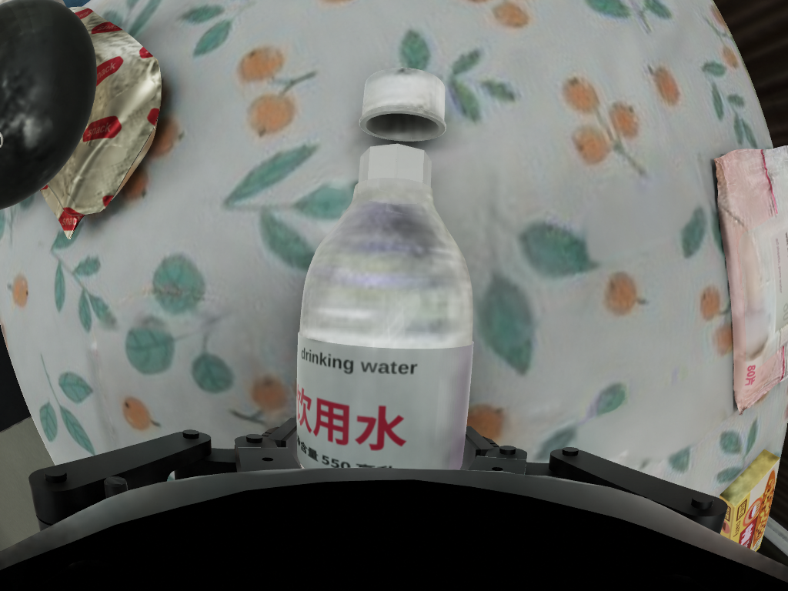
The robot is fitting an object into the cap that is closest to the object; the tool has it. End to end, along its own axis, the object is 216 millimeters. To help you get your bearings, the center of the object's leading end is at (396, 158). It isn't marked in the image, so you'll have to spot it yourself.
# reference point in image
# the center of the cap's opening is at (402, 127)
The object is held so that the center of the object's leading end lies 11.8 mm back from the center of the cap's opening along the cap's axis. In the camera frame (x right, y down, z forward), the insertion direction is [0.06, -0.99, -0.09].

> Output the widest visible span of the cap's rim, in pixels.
73 px
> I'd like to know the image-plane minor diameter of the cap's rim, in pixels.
26 px
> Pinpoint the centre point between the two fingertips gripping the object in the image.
(379, 449)
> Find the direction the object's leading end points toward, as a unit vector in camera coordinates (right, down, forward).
[0.05, -1.00, 0.01]
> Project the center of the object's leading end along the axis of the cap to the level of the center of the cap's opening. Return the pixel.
(398, 128)
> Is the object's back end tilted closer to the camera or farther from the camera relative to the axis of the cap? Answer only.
Closer
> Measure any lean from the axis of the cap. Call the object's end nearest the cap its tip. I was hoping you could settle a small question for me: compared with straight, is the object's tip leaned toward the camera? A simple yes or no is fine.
No
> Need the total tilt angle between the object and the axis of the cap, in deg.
6°
